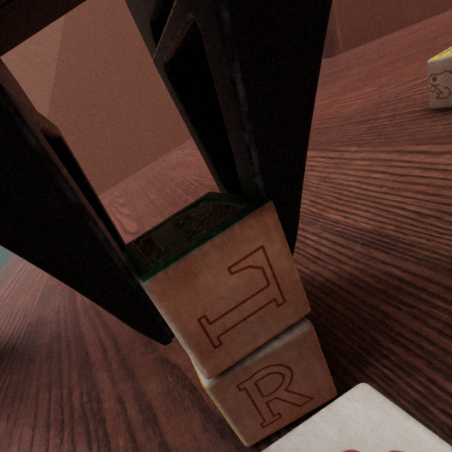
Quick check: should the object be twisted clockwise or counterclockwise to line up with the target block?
clockwise

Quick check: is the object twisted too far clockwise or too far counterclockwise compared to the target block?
counterclockwise

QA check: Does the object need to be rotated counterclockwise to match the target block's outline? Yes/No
No

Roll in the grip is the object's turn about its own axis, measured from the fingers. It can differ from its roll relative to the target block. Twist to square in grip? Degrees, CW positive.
+7.0°

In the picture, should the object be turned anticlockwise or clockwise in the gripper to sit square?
clockwise

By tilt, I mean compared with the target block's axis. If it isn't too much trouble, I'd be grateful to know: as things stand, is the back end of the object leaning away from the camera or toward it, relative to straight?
Away
